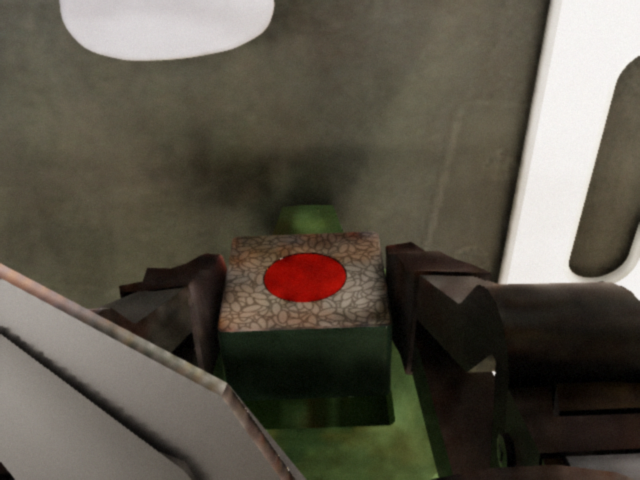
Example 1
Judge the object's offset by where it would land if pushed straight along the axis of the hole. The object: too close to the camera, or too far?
Too far
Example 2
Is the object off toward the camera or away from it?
away
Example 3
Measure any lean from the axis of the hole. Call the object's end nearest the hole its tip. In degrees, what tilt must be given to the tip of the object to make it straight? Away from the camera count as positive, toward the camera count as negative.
+4°
